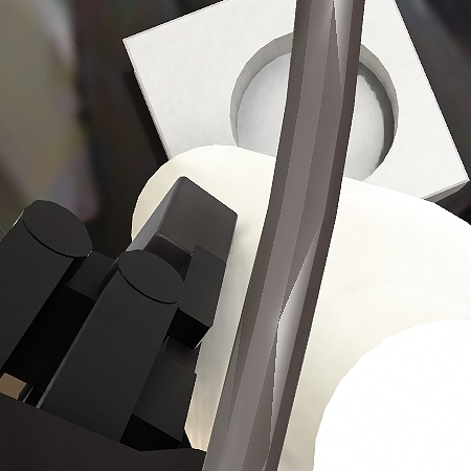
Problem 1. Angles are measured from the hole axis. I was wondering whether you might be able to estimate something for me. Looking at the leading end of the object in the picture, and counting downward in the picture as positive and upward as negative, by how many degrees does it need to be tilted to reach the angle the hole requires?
+9°
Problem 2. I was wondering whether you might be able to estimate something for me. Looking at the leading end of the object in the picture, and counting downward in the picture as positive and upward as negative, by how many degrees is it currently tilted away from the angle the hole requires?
-9°
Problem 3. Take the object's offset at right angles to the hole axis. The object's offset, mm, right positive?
-23 mm
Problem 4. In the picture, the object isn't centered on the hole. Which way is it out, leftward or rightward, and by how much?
Leftward, 23 mm
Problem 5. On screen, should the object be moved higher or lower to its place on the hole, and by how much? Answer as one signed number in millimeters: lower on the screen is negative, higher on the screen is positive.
+31 mm
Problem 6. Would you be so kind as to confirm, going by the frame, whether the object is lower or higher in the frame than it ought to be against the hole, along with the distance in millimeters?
Lower, 31 mm
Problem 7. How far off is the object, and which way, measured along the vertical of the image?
31 mm toward the bottom
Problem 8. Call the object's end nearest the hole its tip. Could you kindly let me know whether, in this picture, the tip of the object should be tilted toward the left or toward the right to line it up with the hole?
The tip should be tilted toward the right.
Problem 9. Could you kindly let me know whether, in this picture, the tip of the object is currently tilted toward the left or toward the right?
The tip is tilted toward the left.
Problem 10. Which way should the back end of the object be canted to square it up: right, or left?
It should be canted left.
